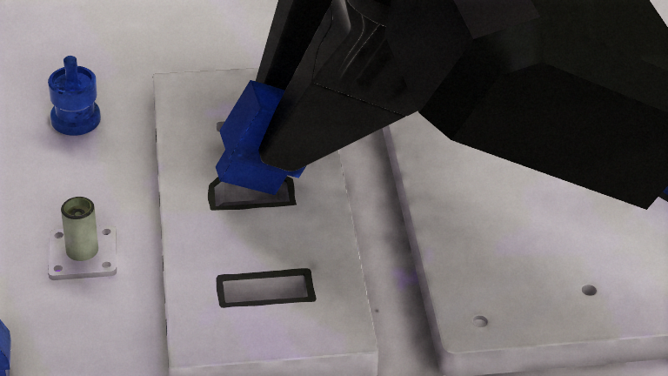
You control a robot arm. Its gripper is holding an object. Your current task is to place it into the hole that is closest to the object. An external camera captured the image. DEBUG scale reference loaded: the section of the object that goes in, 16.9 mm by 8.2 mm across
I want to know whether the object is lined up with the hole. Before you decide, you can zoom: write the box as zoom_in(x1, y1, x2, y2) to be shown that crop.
zoom_in(170, 120, 320, 270)
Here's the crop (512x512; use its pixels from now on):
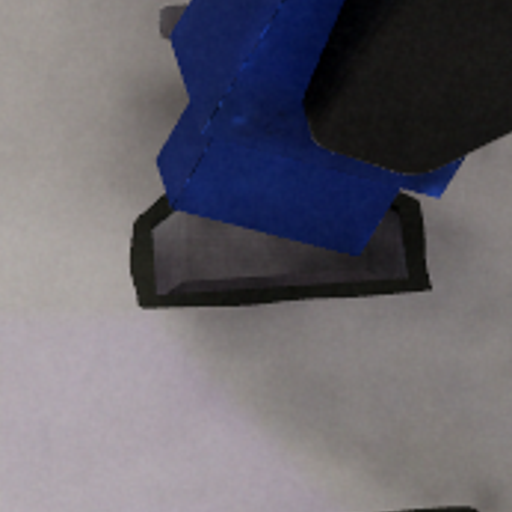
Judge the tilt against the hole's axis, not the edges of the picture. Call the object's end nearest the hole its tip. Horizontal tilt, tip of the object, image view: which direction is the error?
Left
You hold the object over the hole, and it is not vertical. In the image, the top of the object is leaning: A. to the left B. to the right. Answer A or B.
B
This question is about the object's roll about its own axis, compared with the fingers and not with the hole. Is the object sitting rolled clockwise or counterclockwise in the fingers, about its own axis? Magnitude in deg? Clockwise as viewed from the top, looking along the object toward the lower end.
1° counterclockwise
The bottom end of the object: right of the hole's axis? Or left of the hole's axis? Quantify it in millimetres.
1.7 mm left
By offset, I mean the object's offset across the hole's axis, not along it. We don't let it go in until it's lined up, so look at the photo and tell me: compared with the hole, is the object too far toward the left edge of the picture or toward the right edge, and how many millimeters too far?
Toward the left edge, 1.7 mm
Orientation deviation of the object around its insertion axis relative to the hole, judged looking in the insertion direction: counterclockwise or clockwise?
counterclockwise
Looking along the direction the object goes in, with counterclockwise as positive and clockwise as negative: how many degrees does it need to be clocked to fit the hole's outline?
-8°
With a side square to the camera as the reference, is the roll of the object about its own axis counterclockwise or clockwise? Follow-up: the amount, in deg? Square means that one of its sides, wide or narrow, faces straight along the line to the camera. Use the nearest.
31° counterclockwise
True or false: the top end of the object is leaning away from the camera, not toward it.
True
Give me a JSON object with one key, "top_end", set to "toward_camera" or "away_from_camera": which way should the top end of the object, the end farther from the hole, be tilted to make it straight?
{"top_end": "toward_camera"}
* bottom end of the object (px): (254, 200)
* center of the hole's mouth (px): (277, 240)
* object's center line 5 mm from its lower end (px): (283, 152)
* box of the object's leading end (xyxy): [154, 151, 356, 254]
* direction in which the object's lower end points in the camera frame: [-0.48, 0.73, 0.49]
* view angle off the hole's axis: 49°
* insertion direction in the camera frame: [-0.02, 0.75, 0.66]
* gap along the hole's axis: 4.1 mm
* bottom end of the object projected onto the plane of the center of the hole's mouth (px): (255, 240)
